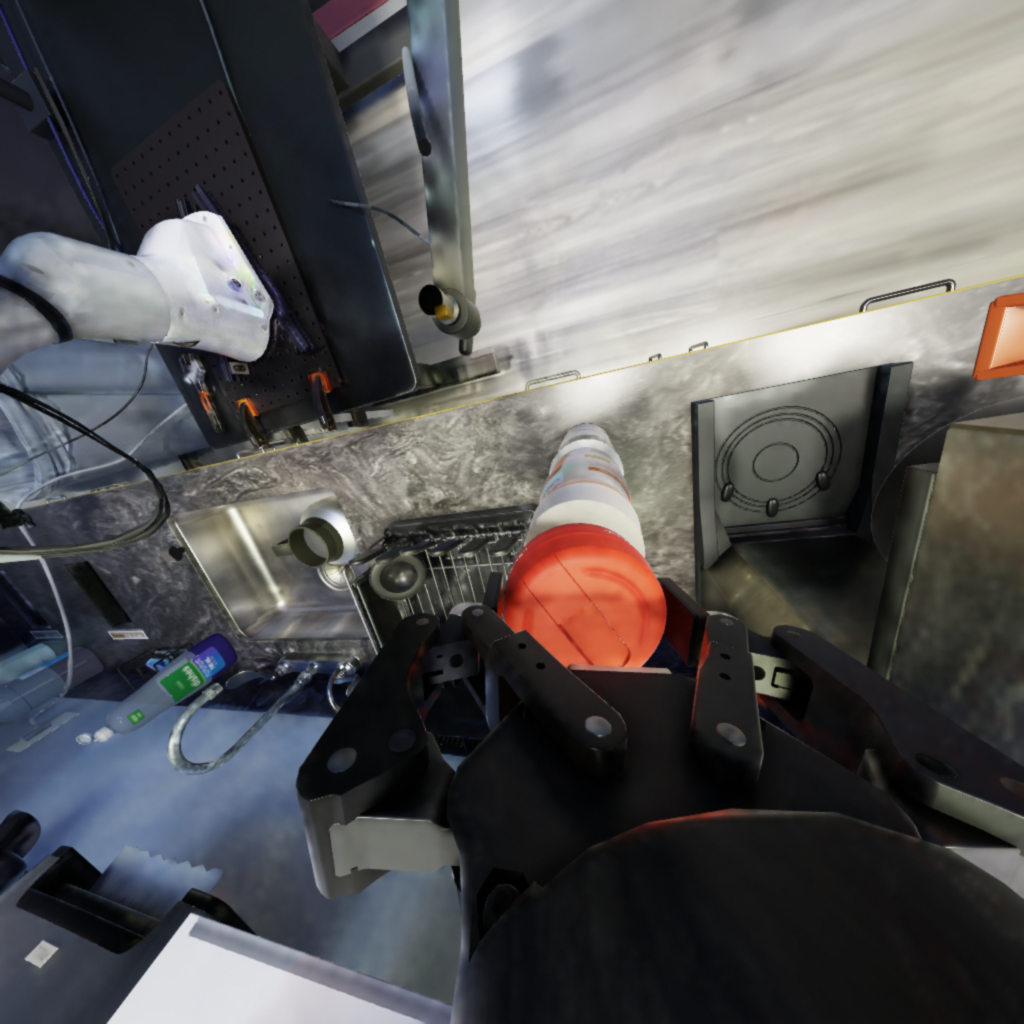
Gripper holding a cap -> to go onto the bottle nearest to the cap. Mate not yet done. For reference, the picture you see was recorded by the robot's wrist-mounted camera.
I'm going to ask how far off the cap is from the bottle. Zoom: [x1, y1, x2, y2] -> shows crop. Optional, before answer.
[470, 430, 700, 660]
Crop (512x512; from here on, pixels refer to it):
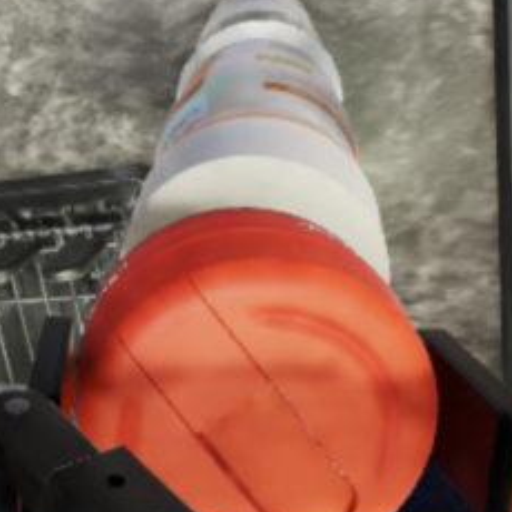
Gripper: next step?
Swing the cap's tail end 11° to the left and 5° further from the camera, pivoting on its leading end. Shift the cap 3 mm to the right and 13 mm nearer to the camera. Then slide it straight on.
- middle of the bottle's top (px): [247, 284]
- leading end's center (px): [233, 355]
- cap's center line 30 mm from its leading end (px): [258, 433]
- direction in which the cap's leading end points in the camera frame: [0.03, -0.28, 0.96]
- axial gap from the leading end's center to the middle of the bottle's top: 12 mm
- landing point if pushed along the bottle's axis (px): [234, 328]
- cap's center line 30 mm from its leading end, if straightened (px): [228, 443]
